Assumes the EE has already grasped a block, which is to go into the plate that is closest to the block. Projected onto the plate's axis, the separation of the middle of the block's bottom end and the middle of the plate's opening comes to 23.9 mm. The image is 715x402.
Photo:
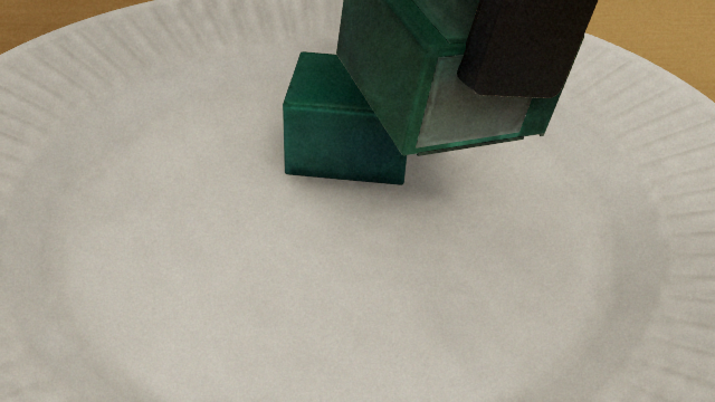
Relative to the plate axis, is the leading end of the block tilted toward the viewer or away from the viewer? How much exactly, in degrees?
away, 4°
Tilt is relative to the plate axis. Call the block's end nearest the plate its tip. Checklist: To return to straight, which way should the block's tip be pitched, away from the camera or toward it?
The tip should be pitched 4° toward the camera.
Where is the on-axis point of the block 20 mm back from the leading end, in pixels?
[455, 21]
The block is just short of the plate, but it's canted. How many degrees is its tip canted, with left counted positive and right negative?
+6°
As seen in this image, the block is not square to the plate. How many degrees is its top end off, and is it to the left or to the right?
6 degrees, to the right
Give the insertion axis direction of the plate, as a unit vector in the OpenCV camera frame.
[-0.04, 0.78, 0.62]
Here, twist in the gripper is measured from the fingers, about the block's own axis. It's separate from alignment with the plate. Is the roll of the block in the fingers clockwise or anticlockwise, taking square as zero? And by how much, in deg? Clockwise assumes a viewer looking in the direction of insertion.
clockwise, 1°
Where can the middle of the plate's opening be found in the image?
[338, 183]
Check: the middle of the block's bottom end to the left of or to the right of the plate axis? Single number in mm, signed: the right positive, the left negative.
22.2
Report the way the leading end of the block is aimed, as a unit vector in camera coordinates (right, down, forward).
[-0.14, 0.72, 0.68]
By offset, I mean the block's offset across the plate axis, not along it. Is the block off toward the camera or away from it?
away
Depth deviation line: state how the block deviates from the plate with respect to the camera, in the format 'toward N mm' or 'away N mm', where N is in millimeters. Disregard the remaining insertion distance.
away 6.4 mm
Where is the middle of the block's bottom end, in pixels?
[436, 96]
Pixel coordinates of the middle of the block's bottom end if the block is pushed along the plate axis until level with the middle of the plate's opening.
[425, 176]
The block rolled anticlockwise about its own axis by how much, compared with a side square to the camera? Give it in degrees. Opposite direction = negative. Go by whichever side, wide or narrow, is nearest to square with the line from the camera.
35
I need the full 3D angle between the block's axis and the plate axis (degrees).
7°
